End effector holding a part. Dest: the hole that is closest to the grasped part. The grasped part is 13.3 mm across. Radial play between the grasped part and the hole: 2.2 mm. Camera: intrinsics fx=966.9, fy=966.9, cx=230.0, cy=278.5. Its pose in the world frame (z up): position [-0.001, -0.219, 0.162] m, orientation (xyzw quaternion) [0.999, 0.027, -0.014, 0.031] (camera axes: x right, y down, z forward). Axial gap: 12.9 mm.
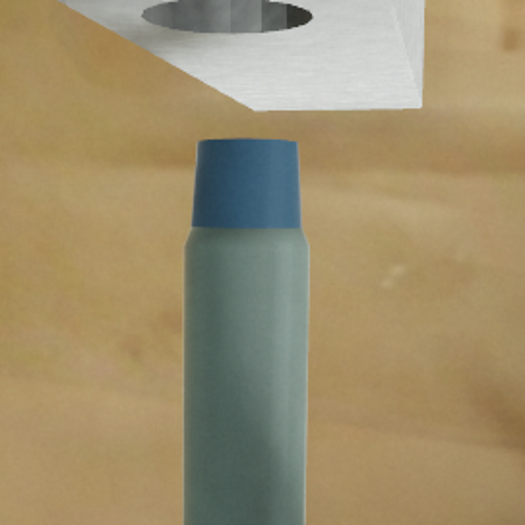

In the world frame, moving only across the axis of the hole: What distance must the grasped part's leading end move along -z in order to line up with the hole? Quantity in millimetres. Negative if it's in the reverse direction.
-1

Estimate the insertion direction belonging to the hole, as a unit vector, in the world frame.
[-0.04, 1.00, 0.00]

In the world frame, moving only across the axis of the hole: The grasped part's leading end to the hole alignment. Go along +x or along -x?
-x

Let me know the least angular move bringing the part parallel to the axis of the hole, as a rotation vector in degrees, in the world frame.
[0, 0, 0]

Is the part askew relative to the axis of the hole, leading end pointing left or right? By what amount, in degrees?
left, 0.1°

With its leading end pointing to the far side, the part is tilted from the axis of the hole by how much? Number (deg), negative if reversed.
-0.2

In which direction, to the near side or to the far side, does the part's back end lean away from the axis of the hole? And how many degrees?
far side, 0.2°

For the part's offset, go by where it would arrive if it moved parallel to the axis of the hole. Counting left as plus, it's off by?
-2 mm

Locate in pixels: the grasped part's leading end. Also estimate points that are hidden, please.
(247, 142)

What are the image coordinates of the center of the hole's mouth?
(227, 17)

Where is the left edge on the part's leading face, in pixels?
(195, 142)

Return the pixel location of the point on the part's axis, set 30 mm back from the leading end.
(244, 421)

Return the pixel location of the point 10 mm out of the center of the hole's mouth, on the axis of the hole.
(226, 113)

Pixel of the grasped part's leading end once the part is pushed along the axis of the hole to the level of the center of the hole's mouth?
(249, 18)
